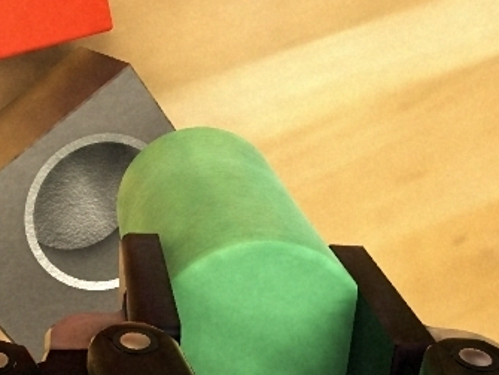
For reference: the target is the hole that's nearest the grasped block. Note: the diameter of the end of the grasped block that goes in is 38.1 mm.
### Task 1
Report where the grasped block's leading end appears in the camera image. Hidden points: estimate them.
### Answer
(197, 204)

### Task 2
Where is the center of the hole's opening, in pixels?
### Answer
(103, 213)

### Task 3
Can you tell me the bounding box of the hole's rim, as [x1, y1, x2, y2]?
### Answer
[33, 142, 171, 281]

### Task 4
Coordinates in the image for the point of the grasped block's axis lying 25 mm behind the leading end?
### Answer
(212, 242)

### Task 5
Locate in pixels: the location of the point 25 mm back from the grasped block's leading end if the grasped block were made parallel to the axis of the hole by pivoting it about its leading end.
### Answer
(244, 234)

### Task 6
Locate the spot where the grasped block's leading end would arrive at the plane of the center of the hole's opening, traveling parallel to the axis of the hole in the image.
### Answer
(148, 172)

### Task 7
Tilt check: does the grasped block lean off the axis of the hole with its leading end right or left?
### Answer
right

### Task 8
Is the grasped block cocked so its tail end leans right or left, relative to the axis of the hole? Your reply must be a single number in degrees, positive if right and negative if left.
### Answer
-16

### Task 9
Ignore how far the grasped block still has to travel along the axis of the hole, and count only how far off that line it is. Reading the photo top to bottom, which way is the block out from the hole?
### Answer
Toward the top

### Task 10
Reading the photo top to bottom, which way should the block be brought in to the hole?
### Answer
Toward the bottom

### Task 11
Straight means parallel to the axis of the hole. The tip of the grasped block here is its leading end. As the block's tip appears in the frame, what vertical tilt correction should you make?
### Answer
Tip tilted down

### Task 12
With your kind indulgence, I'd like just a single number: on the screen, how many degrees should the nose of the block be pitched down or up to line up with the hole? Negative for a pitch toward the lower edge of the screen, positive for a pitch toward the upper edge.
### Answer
-4°

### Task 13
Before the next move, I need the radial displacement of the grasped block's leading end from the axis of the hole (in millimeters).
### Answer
16
